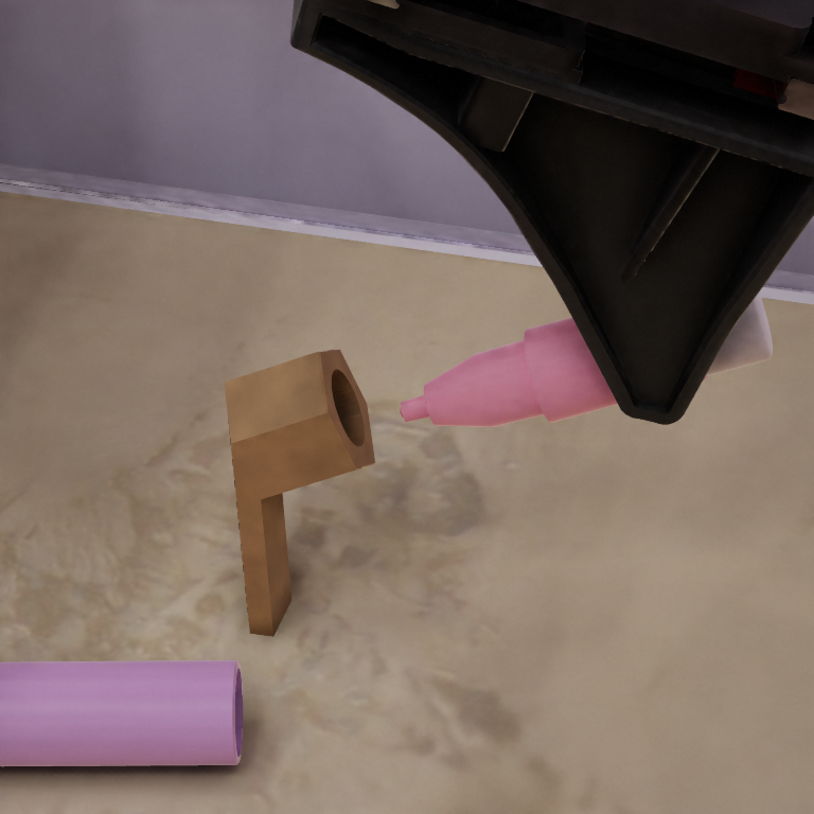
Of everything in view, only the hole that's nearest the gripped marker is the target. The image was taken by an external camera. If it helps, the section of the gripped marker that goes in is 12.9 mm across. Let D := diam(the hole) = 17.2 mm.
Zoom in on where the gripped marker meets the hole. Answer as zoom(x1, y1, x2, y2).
zoom(270, 200, 600, 530)
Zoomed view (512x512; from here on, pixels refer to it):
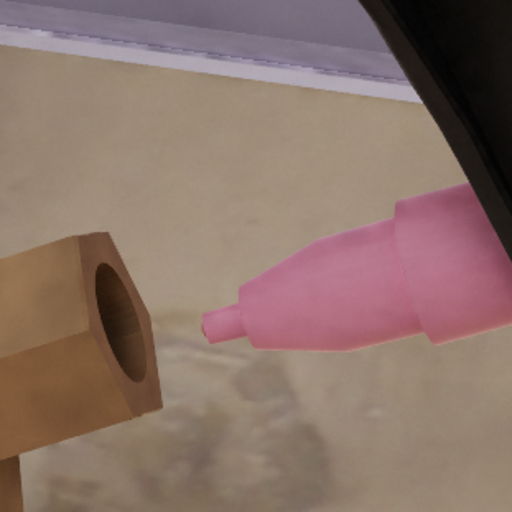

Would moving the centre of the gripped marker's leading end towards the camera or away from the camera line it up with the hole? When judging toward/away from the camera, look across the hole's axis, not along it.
Away

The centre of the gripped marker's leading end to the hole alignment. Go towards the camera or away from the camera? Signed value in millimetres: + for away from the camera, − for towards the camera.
1

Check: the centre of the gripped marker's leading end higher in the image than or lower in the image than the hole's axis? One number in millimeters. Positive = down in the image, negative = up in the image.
4

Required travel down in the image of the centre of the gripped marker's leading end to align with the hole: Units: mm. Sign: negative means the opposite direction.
-4

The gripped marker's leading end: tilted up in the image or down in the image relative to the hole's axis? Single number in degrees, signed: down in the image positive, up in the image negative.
-3

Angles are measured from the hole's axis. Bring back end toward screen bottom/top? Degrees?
Toward screen top, 3°
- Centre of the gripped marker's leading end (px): (201, 330)
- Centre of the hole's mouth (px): (120, 322)
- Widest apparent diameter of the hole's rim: 126 px
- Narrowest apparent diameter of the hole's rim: 36 px
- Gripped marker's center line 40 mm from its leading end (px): (482, 255)
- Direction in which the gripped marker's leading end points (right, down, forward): [-0.94, 0.25, 0.24]
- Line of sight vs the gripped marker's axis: 76°
